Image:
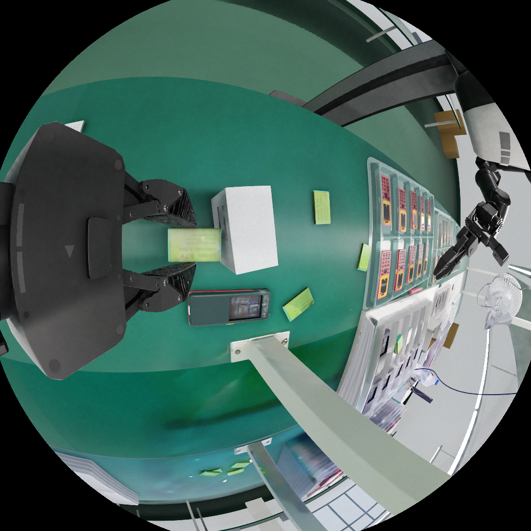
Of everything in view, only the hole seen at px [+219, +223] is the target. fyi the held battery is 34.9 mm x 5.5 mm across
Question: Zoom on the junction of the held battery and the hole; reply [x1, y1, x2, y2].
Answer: [130, 170, 280, 320]
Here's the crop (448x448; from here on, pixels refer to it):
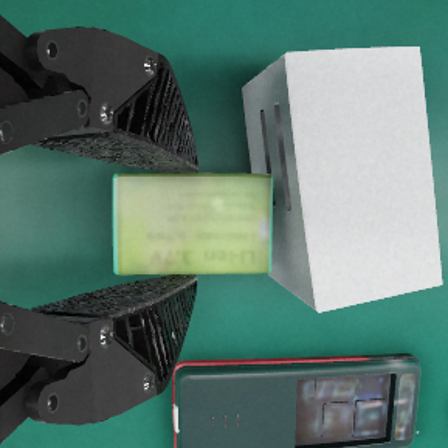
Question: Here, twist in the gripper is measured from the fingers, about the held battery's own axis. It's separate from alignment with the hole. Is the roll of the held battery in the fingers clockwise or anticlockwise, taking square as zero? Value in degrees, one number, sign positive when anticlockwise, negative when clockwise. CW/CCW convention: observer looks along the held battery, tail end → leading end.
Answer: -5
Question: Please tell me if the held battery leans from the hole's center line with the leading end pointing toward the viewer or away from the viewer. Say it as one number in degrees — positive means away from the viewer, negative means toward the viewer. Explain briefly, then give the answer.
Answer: If it were straight, the held battery would be seen about 78° from end-on
It's seen about 84° from end-on
Its tail end leans 84 - 78 = 6° away from the viewer, so its leading end points toward the viewer
=> -6
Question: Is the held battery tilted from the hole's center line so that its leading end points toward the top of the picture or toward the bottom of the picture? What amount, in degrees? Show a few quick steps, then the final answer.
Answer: Leading end at (271, 223)
50 mm back along its center line: (130, 224)
If it were straight, that would be at (131, 250)
The difference has a component of 25.0 px toward the top of the picture
At about 2.95 px/mm, that's 25.0 / 2.95 = 8.5 mm
Its tail end leans asin(8.5 / 50) = 10° that way, so its leading end points toward the bottom of the picture
=> Down, 10°
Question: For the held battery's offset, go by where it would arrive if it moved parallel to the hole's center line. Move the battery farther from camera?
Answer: Yes
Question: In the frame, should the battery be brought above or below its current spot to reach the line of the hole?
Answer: Above
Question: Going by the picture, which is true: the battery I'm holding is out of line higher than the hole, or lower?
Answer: lower
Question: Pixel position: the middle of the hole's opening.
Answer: (267, 158)
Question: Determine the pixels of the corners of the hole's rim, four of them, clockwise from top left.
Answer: (259, 110), (263, 108), (276, 207), (271, 206)
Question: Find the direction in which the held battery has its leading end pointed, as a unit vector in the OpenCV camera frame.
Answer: [0.95, -0.01, 0.32]
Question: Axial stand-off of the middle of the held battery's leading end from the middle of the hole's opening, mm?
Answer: 4.6 mm
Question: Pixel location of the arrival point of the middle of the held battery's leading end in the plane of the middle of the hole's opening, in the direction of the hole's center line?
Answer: (284, 221)
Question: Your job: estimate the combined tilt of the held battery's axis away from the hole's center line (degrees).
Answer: 12°
